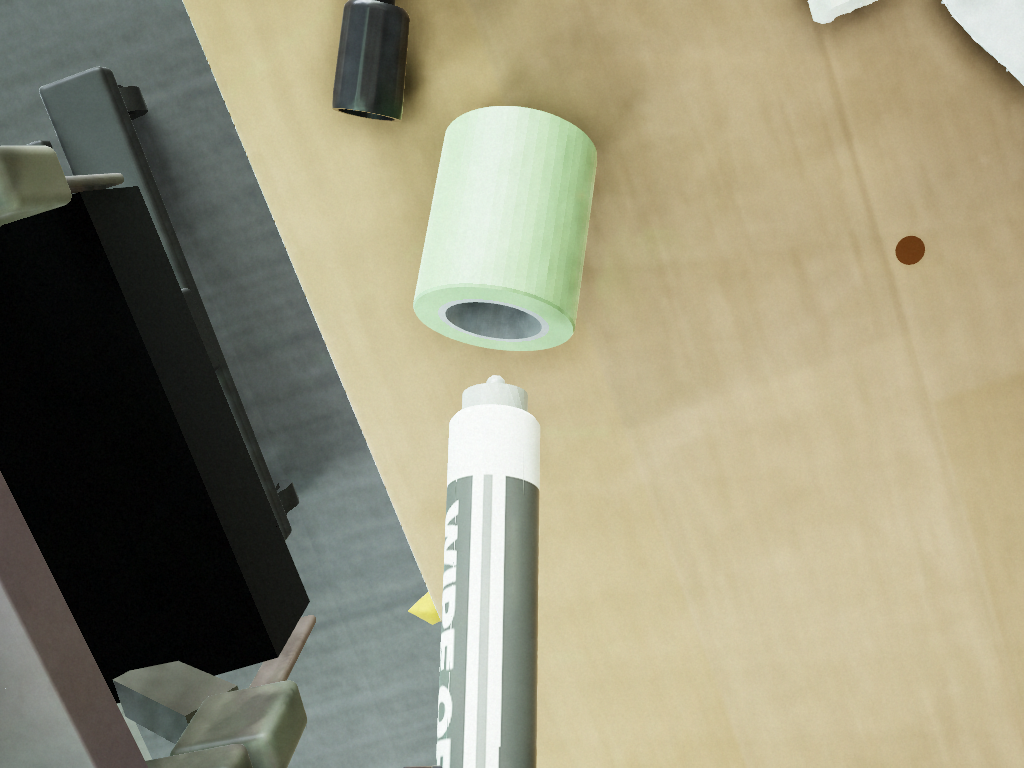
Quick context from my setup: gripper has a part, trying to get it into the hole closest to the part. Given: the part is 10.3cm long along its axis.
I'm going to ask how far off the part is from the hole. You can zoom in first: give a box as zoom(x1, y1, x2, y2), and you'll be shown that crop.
zoom(200, 130, 790, 720)
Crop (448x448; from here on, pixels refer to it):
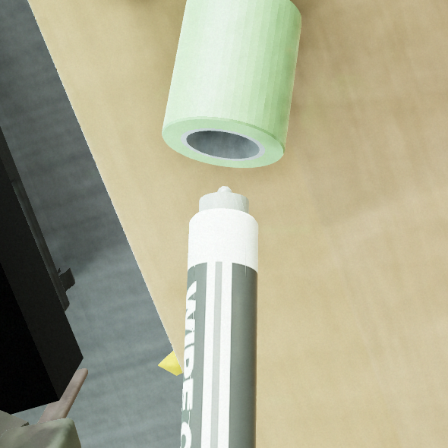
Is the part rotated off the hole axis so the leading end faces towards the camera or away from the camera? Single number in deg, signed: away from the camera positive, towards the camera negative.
6
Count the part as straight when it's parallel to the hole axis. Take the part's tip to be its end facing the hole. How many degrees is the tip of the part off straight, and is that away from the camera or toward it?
6°, away from the camera
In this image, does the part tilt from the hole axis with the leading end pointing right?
no
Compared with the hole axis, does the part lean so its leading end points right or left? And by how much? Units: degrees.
left, 7 deg
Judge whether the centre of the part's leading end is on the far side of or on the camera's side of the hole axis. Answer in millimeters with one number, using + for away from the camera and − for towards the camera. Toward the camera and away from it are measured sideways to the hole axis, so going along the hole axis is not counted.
-5.8
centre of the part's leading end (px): (224, 186)
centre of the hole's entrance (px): (222, 145)
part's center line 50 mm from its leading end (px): (219, 378)
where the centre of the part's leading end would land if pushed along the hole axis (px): (232, 138)
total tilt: 9 deg
